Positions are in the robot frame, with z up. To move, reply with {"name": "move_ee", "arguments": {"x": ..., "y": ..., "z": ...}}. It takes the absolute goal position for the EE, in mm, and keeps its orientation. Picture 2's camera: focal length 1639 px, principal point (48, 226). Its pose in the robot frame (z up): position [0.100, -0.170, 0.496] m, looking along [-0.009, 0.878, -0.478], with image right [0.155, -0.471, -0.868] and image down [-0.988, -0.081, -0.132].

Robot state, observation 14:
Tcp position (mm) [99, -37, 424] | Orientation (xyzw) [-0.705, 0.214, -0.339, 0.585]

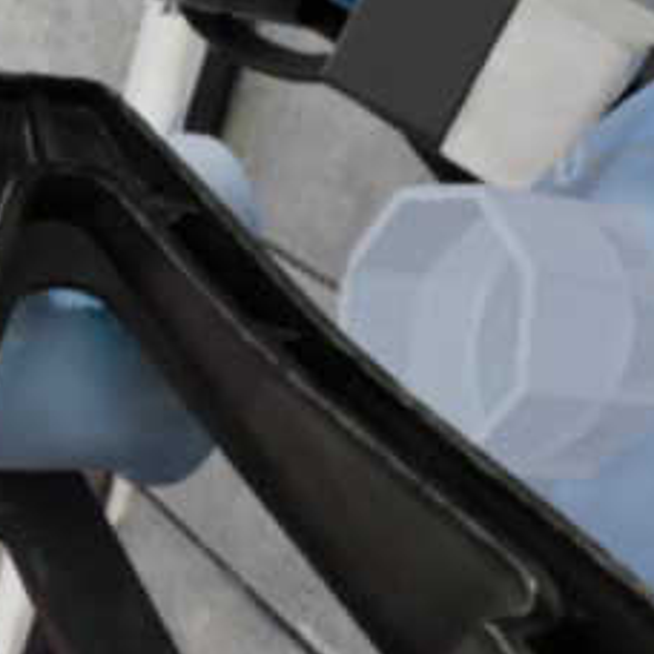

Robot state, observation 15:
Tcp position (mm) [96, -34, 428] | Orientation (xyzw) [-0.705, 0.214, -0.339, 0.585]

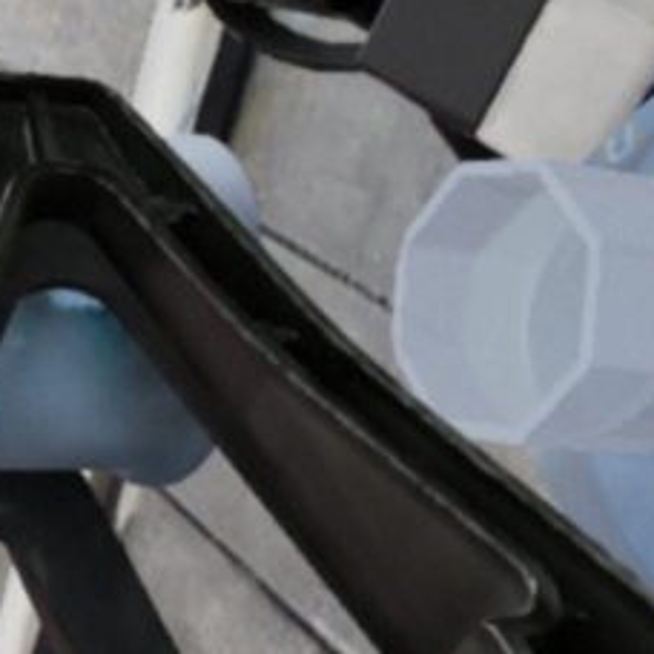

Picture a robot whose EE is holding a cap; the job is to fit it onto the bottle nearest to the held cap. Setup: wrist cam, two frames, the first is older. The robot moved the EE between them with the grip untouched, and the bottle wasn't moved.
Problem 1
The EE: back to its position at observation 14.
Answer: {"name": "move_ee", "arguments": {"x": 99, "y": -37, "z": 424}}

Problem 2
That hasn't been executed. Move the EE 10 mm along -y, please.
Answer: {"name": "move_ee", "arguments": {"x": 96, "y": -44, "z": 428}}
